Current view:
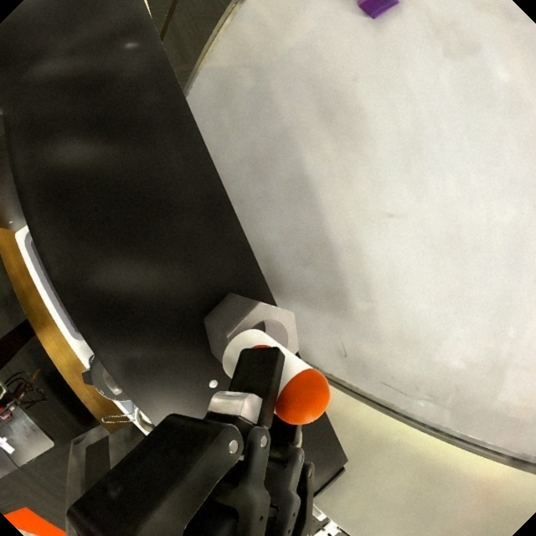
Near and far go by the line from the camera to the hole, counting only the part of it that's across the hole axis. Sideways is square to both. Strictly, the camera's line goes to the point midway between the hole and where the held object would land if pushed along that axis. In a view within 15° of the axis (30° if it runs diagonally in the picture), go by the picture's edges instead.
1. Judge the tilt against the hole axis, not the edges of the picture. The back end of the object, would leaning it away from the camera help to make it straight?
No
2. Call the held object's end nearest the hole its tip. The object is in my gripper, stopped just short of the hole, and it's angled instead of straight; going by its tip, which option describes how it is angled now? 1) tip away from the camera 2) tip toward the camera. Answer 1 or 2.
2
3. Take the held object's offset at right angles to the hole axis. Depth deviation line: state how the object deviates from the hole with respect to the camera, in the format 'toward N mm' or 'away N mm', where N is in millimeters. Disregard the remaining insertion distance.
toward 14.6 mm
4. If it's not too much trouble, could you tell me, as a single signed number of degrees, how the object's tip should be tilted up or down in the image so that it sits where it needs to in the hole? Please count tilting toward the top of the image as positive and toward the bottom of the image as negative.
-3°
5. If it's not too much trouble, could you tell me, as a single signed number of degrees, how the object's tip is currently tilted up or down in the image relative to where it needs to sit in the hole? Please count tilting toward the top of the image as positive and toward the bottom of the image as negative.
+3°
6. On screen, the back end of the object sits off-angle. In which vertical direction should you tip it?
Up
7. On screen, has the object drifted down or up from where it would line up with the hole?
Down
